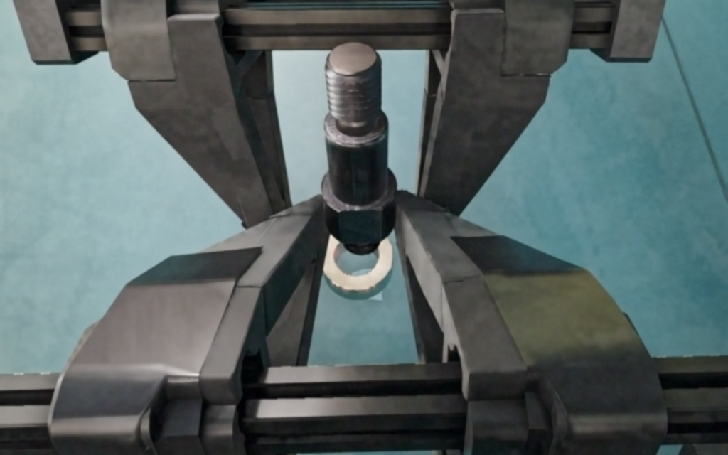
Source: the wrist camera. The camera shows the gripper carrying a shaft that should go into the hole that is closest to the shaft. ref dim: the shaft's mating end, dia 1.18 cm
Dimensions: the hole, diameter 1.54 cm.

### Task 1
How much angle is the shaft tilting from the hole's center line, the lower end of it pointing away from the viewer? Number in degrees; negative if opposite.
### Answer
-8
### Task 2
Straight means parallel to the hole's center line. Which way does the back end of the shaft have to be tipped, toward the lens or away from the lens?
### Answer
Toward the lens
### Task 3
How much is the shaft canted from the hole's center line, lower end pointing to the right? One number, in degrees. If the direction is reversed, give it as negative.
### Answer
-1
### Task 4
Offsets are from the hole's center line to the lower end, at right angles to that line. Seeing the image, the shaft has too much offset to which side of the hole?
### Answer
The right
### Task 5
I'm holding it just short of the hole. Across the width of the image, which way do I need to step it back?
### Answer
To the left.
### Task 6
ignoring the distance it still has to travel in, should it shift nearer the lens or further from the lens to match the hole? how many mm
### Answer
further from the lens, 5.5 mm
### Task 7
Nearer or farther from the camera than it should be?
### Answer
nearer
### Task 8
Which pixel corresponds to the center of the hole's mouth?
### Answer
(356, 255)
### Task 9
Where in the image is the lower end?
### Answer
(361, 241)
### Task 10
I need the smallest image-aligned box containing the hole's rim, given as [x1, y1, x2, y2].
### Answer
[333, 235, 379, 276]
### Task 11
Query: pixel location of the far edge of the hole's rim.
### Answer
(354, 235)
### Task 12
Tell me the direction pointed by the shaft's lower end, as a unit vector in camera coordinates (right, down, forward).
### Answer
[0.02, 0.58, 0.81]
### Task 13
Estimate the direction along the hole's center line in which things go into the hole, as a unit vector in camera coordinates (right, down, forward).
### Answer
[0.03, 0.46, 0.89]
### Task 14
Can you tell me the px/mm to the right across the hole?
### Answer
2.9
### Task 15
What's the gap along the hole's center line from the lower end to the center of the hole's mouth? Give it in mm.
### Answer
21.7 mm
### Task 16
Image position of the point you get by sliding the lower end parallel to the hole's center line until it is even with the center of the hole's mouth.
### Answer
(363, 269)
